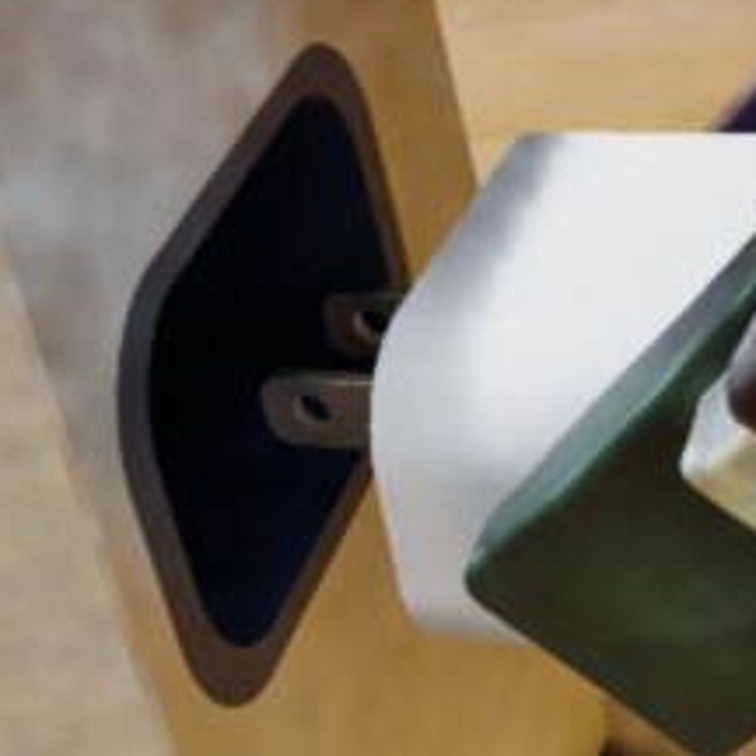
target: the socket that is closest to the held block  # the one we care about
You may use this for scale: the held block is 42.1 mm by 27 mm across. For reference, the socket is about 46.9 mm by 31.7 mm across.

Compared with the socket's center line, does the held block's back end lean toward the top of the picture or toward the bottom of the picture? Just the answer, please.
Down
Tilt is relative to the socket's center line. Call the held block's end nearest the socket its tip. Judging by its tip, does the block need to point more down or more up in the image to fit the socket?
down
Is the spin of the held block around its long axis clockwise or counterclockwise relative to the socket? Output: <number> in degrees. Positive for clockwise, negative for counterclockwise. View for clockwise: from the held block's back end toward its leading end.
1
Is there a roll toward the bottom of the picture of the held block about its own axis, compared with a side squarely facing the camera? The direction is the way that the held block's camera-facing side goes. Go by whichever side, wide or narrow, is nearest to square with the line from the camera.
Yes
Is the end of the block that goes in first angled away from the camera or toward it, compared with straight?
away
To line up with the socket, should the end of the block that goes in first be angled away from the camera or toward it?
toward
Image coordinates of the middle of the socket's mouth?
(285, 358)
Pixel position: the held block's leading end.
(298, 361)
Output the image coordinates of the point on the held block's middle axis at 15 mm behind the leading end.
(472, 371)
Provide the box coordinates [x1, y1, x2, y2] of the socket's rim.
[149, 94, 394, 647]
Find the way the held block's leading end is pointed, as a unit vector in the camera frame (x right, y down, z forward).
[-0.87, -0.02, 0.49]
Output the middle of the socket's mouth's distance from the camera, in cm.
19.8 cm
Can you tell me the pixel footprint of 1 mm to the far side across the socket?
5.0
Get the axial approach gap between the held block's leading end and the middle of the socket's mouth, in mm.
1.0
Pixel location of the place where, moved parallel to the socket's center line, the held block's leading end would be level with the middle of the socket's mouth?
(286, 361)
